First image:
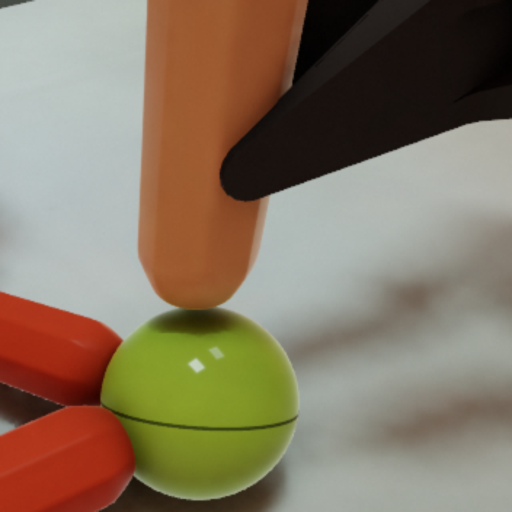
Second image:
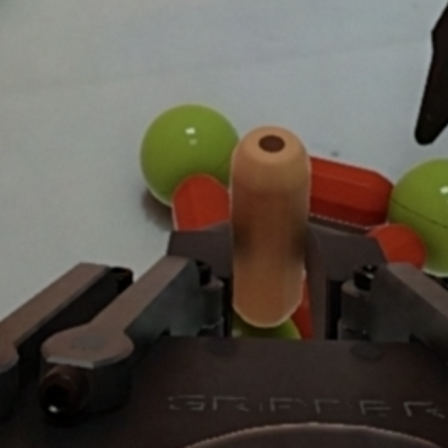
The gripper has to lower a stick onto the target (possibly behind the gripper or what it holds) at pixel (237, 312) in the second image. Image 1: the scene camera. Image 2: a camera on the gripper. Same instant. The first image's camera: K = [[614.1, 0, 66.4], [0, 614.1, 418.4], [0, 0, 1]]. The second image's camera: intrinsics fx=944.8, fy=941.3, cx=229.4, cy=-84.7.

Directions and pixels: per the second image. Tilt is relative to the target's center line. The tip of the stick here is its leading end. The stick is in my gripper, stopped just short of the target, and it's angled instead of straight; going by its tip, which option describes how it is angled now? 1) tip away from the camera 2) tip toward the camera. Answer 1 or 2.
1
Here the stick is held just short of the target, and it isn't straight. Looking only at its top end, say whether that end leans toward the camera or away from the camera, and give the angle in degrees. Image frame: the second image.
Toward the camera, 2.3°
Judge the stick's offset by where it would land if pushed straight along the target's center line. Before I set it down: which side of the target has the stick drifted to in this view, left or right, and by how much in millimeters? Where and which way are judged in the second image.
Right, 6.4 millimeters
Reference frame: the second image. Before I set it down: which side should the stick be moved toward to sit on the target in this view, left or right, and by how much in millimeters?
Left, 6.4 millimeters
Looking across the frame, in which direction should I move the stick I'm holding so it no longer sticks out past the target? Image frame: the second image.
To the left.
